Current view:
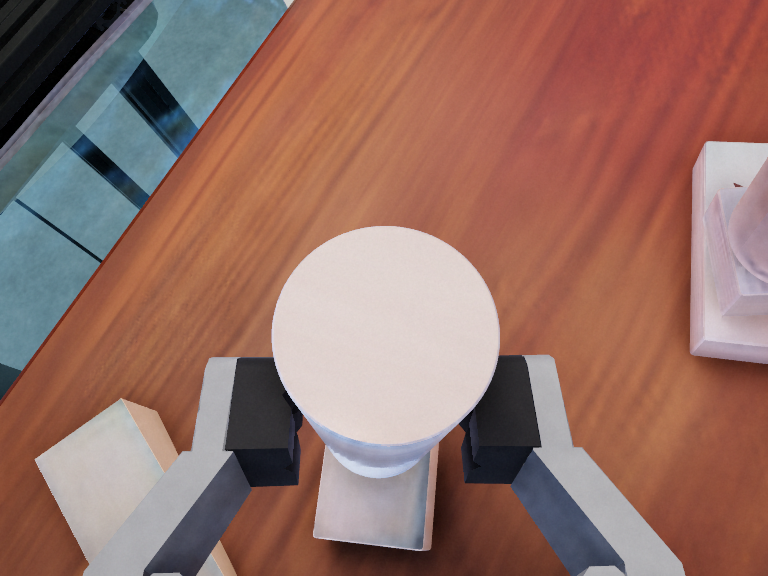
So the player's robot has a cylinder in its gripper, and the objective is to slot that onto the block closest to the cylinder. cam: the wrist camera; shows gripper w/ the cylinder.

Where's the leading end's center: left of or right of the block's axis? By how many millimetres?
0.5 mm right
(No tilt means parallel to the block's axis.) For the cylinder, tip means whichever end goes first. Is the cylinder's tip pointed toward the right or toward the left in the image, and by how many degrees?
Toward the left, 12.5°
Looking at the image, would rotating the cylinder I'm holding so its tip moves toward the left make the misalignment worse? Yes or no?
Yes
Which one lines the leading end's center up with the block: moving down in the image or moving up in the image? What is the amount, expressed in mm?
0.5 mm down
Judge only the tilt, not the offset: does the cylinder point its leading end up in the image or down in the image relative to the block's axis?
up
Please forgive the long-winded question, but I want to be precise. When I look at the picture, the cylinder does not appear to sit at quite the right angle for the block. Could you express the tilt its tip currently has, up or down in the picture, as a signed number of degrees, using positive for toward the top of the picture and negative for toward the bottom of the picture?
+2.9°
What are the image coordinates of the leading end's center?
x=378, y=419
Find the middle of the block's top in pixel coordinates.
x=379, y=423
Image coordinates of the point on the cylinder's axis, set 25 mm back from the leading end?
x=380, y=404
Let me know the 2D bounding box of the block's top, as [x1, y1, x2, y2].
[311, 315, 442, 552]
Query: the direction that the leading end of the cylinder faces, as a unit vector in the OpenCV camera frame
[-0.02, 0.34, 0.94]
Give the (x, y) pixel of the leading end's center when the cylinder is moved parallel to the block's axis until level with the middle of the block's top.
x=381, y=422
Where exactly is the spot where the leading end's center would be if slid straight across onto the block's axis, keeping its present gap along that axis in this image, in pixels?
x=377, y=421
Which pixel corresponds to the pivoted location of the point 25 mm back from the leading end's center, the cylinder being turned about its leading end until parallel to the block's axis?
x=356, y=399
